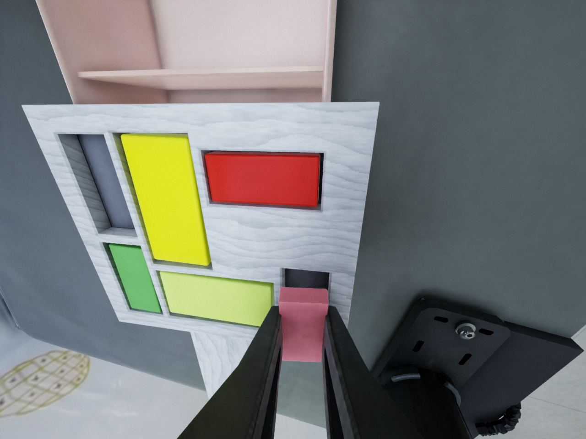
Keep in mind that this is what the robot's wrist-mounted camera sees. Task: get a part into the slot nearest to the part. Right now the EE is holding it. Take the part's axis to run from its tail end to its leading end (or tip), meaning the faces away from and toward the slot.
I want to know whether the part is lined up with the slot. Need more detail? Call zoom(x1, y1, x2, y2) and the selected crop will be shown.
zoom(220, 240, 390, 410)
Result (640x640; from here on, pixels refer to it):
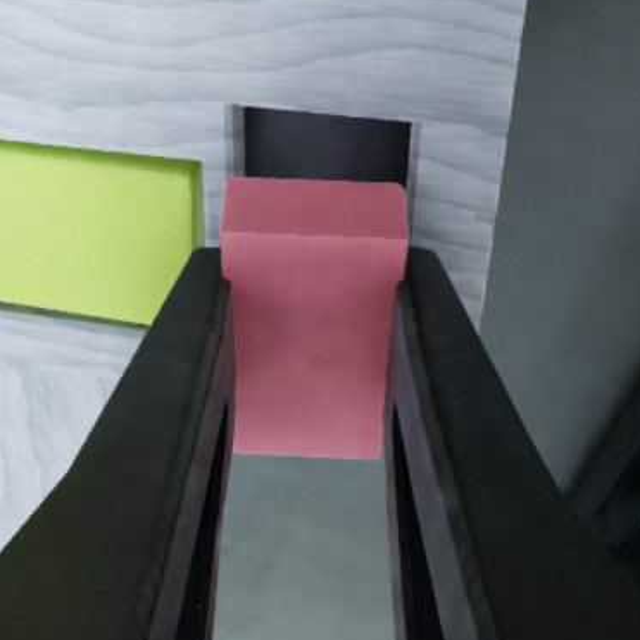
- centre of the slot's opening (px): x=316, y=262
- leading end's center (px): x=310, y=300
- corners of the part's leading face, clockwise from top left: x=225, y=173, x=404, y=179, x=377, y=402, x=235, y=395
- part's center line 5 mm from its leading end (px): x=309, y=339
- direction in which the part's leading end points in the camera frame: [0.05, -0.53, 0.85]
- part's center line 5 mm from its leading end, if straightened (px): x=304, y=335
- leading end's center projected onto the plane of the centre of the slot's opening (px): x=315, y=261
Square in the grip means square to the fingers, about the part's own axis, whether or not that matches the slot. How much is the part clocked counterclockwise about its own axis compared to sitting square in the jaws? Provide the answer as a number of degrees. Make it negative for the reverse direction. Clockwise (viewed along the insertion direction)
0
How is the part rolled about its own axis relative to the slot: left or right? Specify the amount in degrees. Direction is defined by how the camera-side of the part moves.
right, 1 degree
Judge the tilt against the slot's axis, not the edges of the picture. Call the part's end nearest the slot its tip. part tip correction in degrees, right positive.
7
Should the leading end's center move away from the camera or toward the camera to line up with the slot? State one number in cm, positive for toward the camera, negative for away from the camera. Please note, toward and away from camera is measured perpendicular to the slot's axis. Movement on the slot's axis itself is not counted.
-0.01
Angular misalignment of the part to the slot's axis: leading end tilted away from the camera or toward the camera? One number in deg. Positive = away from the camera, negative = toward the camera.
-6
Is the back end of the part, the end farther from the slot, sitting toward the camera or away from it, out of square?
Away from it
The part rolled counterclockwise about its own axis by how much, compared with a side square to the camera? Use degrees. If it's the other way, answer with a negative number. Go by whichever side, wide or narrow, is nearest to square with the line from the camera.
-1
